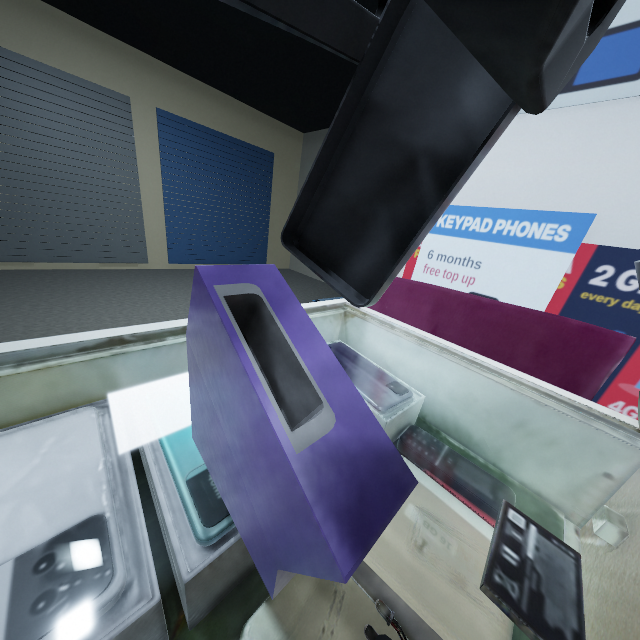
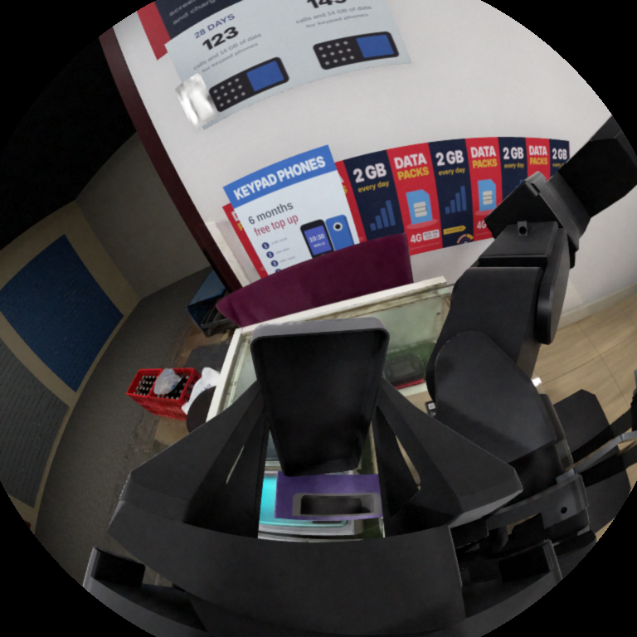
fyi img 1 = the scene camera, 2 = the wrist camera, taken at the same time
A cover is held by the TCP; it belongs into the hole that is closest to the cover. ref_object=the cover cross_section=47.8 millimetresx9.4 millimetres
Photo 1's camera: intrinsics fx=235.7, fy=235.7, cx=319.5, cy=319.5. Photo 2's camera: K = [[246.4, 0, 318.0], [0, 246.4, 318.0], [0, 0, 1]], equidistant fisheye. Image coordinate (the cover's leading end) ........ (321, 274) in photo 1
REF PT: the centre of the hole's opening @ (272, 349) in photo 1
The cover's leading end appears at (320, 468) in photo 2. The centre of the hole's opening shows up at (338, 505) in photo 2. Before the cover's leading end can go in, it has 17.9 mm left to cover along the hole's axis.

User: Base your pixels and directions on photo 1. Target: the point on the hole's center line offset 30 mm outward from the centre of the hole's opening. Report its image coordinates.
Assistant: (307, 288)

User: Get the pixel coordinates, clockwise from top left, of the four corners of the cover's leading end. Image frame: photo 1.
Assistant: (279, 243), (293, 246), (368, 309), (358, 310)

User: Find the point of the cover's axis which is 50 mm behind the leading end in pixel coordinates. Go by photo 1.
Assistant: (403, 135)

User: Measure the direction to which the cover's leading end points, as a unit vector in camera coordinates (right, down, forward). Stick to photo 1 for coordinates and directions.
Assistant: [-0.49, 0.76, 0.42]

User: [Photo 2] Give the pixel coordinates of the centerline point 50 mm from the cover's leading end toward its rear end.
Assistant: (320, 429)

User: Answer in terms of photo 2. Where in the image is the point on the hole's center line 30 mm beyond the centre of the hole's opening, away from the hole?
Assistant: (350, 502)

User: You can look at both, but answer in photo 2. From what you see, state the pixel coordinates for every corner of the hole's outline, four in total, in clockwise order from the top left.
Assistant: (301, 494), (373, 494), (374, 512), (300, 514)

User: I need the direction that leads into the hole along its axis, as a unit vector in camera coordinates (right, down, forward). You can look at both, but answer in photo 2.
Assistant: [-0.17, 0.71, 0.68]

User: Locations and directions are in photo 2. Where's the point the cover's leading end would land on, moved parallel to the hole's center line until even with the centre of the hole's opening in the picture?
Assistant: (315, 472)

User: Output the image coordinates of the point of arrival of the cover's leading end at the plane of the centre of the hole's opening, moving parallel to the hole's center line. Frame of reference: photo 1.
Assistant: (303, 304)

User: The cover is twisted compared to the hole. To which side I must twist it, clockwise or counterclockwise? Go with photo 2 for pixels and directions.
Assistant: Clockwise

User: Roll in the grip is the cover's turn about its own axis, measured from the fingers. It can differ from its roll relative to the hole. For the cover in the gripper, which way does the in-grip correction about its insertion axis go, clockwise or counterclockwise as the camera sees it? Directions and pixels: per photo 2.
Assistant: clockwise

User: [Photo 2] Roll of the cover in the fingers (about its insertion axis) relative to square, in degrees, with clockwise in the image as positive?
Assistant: -6°

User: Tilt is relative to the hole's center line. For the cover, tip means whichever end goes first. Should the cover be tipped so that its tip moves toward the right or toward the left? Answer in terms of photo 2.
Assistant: Its tip should move toward the left.

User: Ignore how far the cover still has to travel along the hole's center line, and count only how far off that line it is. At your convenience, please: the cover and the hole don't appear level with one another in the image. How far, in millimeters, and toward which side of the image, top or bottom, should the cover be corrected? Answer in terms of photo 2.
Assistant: Toward the bottom, 24.9 mm

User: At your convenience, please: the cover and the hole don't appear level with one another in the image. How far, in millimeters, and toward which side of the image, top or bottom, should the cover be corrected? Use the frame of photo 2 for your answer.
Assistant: Toward the bottom, 24.9 mm

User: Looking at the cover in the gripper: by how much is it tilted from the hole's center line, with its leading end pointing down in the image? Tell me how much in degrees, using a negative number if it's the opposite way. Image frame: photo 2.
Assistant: +13

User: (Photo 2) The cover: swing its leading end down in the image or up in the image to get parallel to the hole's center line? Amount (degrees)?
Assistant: up, 13°
